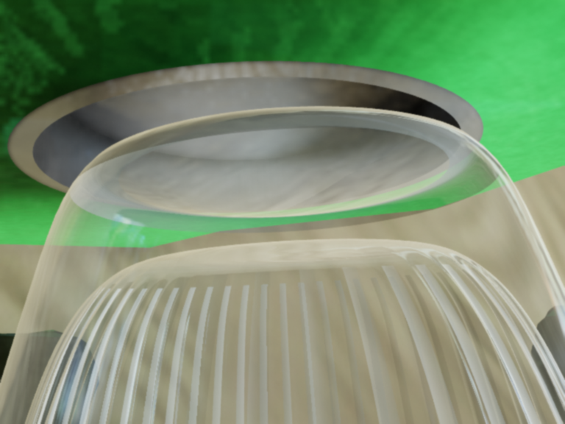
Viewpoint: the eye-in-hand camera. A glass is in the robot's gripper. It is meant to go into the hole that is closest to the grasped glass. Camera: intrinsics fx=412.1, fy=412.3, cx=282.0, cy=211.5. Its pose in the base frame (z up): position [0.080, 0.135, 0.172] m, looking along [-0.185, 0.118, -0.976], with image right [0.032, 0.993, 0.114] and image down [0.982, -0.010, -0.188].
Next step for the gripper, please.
Shift the glass 4.5 mm to the left and 8.2 mm further from the camera. Then slide it straight in.

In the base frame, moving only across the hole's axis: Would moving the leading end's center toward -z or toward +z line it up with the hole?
-z

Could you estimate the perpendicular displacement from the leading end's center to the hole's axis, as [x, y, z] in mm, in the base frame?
[0.1, -3.6, -8.6]

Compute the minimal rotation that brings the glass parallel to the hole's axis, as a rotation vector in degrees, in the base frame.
[0, 1, 1]

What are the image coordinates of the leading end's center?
(284, 185)

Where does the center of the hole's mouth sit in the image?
(255, 173)

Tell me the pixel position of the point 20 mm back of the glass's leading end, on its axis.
(292, 323)

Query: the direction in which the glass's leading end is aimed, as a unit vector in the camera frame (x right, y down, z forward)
[-0.05, -0.98, 0.19]

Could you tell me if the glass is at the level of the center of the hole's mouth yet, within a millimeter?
No

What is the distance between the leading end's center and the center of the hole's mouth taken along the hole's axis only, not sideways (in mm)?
4.4

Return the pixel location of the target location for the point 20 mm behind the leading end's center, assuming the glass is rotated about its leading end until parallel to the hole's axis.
(293, 323)
